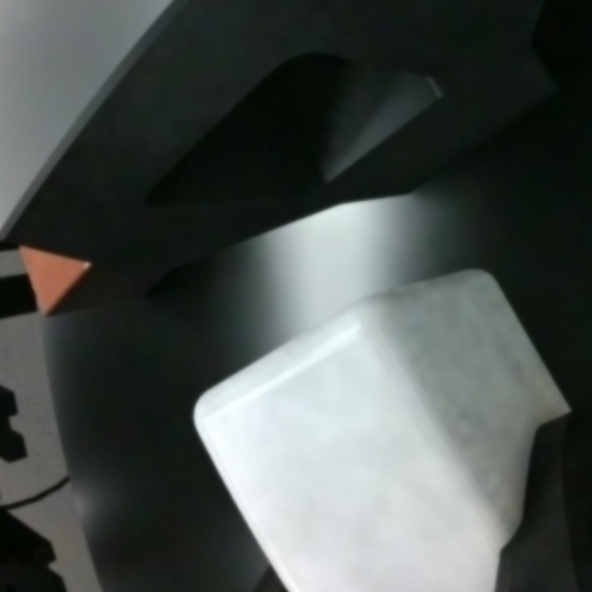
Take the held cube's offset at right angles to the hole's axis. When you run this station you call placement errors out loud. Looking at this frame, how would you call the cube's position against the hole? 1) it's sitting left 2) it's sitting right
1
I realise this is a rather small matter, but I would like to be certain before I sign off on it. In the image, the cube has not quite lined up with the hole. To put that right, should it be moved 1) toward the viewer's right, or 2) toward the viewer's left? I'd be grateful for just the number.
1
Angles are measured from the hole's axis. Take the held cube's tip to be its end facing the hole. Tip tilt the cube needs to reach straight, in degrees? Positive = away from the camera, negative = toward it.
-2°
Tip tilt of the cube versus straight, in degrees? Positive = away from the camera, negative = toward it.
+2°
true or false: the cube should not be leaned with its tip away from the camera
true
